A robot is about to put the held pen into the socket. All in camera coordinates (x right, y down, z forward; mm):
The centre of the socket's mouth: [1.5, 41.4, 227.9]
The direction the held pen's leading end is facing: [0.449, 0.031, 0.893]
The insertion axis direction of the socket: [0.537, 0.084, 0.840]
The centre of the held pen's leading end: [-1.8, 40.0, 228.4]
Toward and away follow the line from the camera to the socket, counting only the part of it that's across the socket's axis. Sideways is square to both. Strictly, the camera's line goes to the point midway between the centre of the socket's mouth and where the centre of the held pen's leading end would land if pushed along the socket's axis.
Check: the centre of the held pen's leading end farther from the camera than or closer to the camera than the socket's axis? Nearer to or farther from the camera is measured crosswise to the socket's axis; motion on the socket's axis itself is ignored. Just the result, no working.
Farther
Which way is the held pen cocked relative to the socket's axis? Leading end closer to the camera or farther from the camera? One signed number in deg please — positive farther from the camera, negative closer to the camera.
+5
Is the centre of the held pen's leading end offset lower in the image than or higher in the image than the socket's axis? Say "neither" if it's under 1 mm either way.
Higher
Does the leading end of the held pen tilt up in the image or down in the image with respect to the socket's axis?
Up
